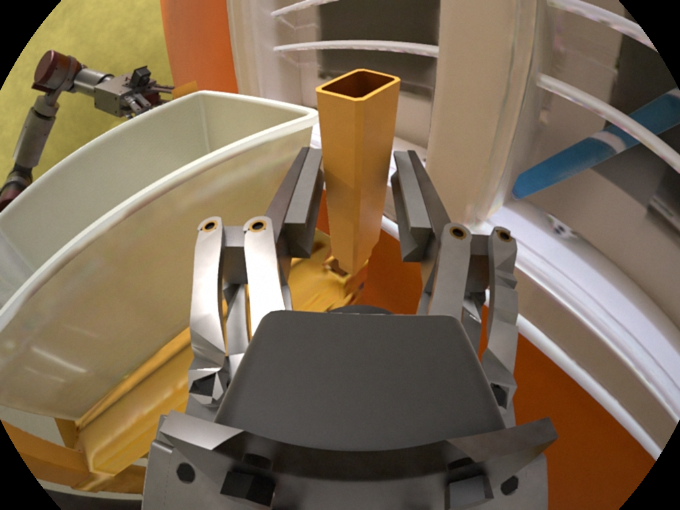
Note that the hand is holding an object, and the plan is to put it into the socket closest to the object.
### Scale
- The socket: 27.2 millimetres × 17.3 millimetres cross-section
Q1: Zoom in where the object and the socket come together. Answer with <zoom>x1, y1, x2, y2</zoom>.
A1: <zoom>270, 140, 460, 330</zoom>
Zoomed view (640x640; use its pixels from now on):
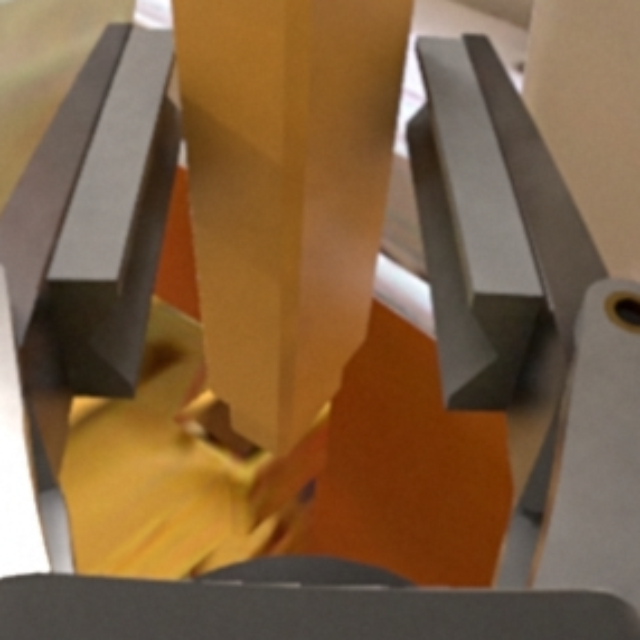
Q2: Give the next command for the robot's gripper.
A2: Tilt the object's upper end 13° away from the camera, pivoting on its bottom. Turn it 7° clockwise, as seen from its upper end. Move the object 0.9 cm left and 0.8 cm away from the camera. Then guide it straight in.
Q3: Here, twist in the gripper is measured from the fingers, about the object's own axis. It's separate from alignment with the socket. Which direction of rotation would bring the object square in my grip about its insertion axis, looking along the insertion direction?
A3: Counterclockwise
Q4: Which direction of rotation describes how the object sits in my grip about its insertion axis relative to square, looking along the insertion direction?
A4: Clockwise
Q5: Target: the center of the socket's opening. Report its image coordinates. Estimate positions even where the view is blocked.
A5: [251, 406]
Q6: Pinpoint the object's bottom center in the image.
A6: [286, 403]
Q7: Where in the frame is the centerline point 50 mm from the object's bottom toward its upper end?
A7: [291, 272]
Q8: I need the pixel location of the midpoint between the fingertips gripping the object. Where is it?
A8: [296, 78]
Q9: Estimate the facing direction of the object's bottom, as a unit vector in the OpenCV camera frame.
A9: [0.03, 0.52, 0.85]
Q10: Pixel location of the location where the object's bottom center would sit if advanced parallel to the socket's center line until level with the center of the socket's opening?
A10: [285, 429]
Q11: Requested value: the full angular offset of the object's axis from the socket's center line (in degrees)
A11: 13°
